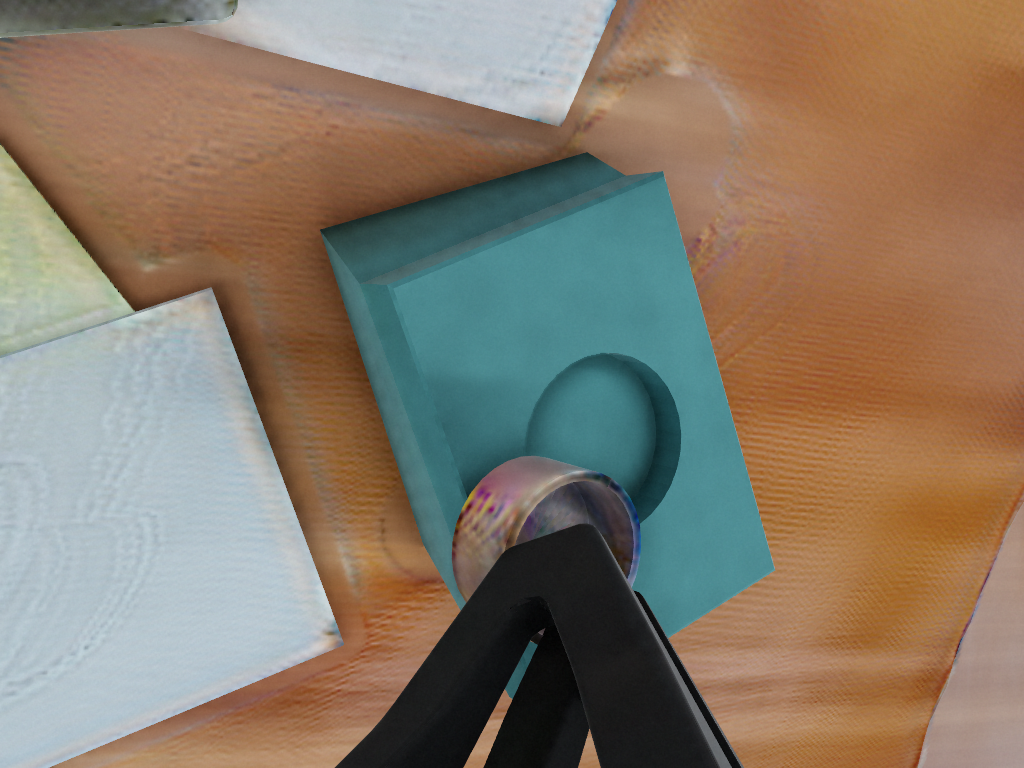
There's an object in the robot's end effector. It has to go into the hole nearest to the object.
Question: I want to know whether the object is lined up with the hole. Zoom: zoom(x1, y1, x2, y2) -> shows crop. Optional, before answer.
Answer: zoom(140, 148, 760, 768)
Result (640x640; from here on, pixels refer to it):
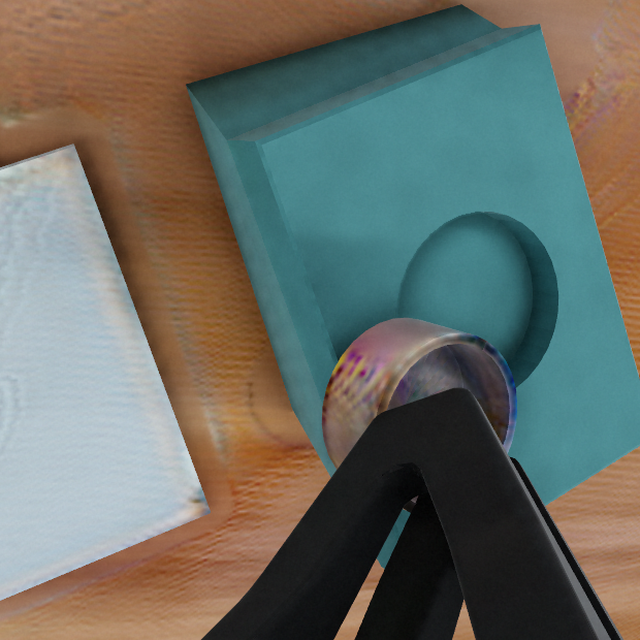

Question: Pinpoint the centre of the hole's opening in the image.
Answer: [480, 308]

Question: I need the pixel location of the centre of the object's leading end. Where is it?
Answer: [395, 404]

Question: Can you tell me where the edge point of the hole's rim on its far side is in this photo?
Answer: [553, 333]

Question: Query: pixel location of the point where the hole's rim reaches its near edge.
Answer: [401, 280]

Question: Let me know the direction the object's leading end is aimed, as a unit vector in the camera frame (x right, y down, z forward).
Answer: [-0.60, -0.13, 0.79]

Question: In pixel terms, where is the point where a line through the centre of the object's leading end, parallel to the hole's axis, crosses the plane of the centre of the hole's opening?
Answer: [367, 393]

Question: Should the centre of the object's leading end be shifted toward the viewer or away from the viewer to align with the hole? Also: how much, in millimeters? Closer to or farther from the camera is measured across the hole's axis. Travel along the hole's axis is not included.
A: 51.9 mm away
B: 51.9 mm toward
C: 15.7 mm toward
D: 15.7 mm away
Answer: D

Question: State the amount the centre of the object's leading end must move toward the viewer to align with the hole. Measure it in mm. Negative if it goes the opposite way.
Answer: -15.7

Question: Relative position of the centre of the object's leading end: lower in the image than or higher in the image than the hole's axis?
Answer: Lower

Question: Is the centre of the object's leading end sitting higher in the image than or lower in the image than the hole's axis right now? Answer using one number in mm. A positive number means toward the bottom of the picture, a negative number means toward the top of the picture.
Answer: 18.6

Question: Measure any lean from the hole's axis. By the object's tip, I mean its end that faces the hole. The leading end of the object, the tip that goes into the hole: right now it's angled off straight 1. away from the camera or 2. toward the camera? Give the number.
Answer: 2

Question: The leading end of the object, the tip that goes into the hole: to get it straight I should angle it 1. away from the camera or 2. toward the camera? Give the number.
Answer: 1
